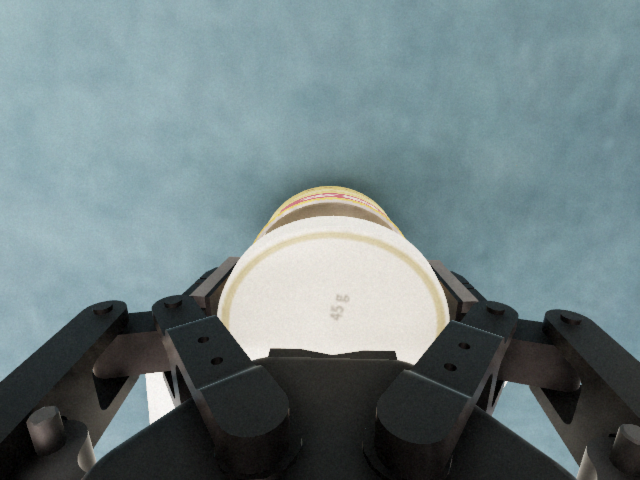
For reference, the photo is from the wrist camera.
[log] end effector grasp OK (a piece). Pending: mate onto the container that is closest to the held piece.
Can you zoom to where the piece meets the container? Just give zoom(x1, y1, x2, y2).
zoom(150, 80, 510, 440)
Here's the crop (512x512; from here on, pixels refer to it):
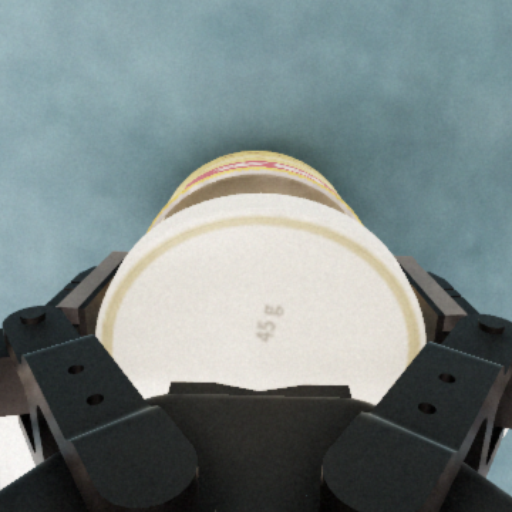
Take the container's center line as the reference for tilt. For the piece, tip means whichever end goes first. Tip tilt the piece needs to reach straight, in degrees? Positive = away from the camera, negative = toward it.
+7°
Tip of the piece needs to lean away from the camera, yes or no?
Yes
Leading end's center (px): [258, 337]
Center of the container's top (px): [256, 287]
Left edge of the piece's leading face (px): [106, 338]
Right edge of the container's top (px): [379, 285]
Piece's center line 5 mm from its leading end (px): [258, 350]
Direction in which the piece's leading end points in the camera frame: [0.03, -0.41, 0.91]
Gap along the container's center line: 27.9 mm
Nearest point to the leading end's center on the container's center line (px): [257, 334]
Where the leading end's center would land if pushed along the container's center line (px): [257, 290]
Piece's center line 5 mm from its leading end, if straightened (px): [259, 348]
